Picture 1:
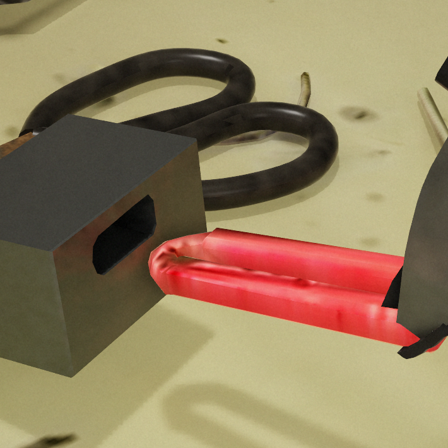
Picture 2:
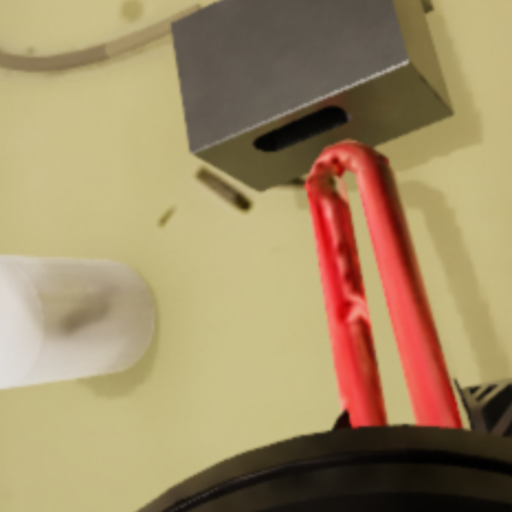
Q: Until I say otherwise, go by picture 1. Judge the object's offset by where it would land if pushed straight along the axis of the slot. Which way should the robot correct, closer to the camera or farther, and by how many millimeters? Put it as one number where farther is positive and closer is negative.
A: -10 mm

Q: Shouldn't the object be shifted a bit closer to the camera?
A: Yes

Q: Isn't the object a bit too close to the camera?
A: No

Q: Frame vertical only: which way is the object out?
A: Toward the bottom

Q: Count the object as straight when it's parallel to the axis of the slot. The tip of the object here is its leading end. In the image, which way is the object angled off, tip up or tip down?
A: Tip down

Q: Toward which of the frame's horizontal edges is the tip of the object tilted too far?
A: Toward the bottom edge

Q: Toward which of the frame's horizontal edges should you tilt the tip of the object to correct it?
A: Toward the top edge

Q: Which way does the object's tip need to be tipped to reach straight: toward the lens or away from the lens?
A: Toward the lens, by 2.0°.
